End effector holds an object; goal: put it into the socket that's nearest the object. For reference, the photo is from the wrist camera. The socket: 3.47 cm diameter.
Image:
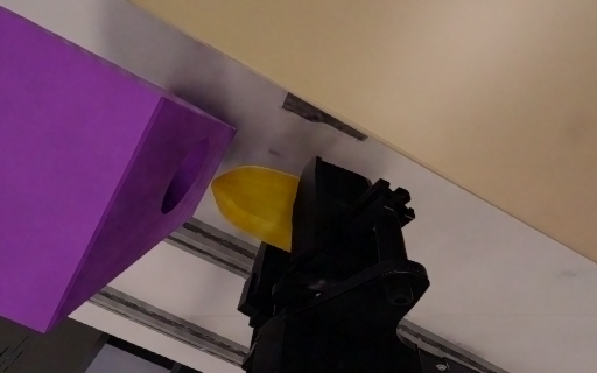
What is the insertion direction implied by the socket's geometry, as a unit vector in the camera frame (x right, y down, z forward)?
[-0.87, -0.47, -0.13]
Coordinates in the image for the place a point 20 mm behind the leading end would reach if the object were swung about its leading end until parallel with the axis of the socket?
(256, 206)
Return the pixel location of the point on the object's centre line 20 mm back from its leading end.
(258, 200)
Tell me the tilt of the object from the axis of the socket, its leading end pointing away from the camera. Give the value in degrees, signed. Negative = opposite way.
-10
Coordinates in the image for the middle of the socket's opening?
(187, 175)
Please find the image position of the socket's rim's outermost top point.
(208, 139)
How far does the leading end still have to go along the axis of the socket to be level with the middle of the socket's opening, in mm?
10.2 mm
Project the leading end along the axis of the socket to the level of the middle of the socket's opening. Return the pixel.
(188, 170)
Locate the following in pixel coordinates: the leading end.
(211, 182)
